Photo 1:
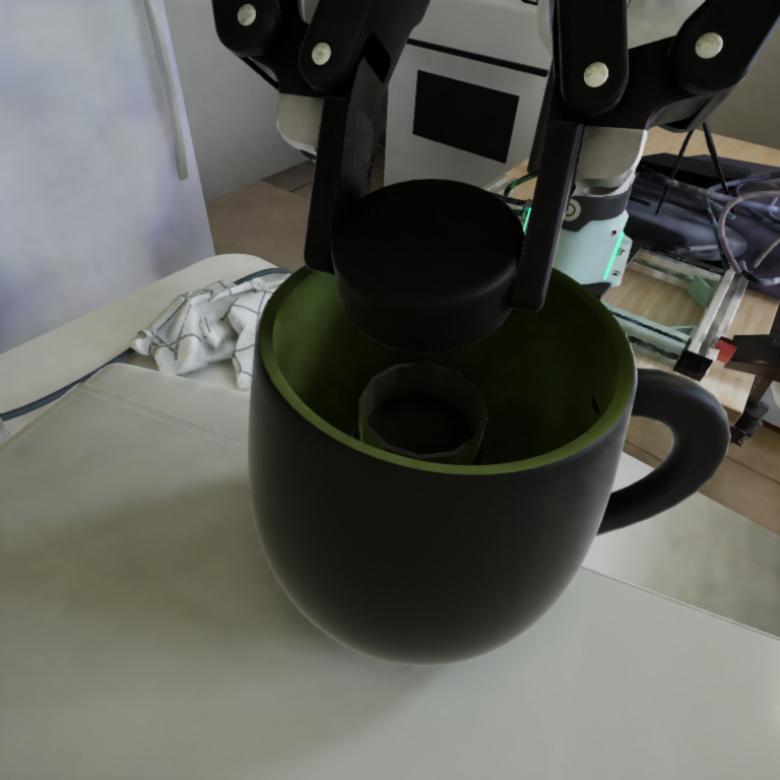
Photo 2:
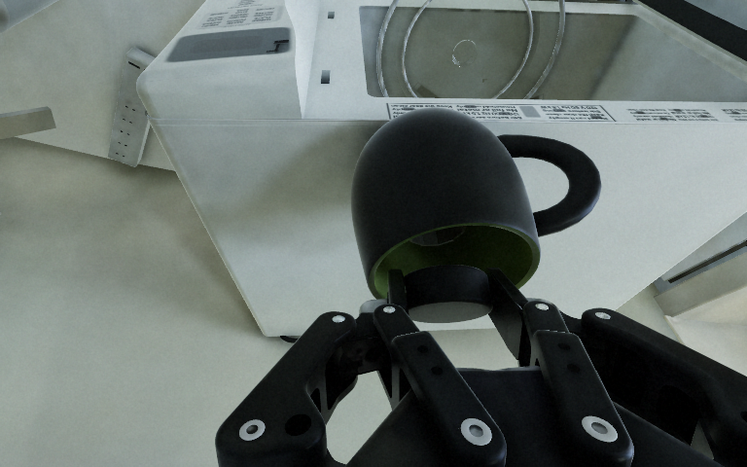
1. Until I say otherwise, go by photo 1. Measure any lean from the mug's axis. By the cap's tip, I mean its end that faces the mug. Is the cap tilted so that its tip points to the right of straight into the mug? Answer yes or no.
yes
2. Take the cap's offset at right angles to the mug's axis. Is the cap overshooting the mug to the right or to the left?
left
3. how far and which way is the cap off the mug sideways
5.4 mm left
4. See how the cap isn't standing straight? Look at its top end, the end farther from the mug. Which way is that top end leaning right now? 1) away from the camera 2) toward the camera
2
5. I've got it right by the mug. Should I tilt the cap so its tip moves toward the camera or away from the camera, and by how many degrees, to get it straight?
Tip toward the camera, 11°
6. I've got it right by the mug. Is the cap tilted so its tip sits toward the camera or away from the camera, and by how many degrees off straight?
Tip away from the camera, 11°
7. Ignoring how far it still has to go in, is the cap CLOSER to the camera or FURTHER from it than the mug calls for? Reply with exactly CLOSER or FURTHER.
FURTHER
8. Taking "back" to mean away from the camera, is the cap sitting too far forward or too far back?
too far back
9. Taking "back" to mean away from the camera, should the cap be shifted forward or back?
forward
